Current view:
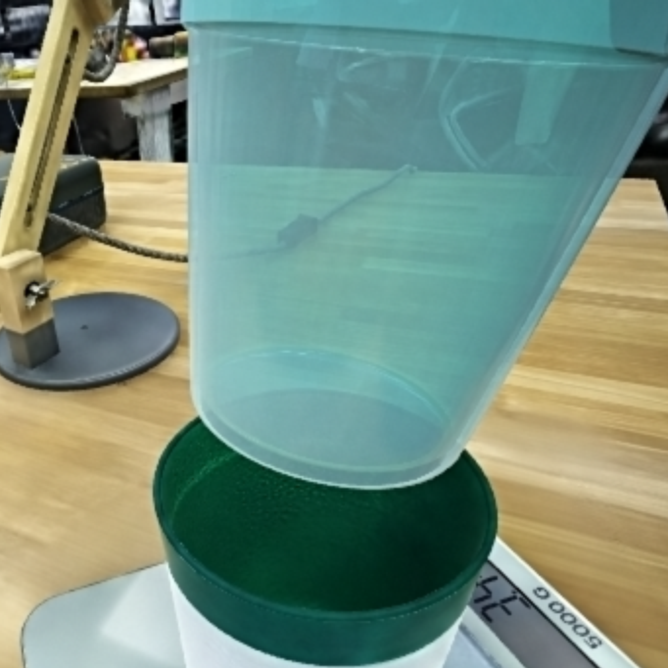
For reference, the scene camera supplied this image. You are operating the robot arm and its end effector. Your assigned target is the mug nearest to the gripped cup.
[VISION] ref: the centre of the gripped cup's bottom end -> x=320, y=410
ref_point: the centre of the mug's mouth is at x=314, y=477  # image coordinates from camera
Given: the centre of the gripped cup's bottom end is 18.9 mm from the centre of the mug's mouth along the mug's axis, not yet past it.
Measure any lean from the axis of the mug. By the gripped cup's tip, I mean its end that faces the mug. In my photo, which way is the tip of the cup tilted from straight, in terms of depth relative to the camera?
Toward the camera
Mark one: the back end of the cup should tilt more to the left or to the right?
left
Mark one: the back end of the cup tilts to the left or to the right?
right
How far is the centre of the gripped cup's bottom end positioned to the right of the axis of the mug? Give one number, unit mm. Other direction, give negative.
0
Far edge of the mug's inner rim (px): x=321, y=391
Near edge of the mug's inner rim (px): x=304, y=608
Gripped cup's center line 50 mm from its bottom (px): x=380, y=161
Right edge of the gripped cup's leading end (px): x=458, y=437
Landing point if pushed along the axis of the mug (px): x=315, y=477
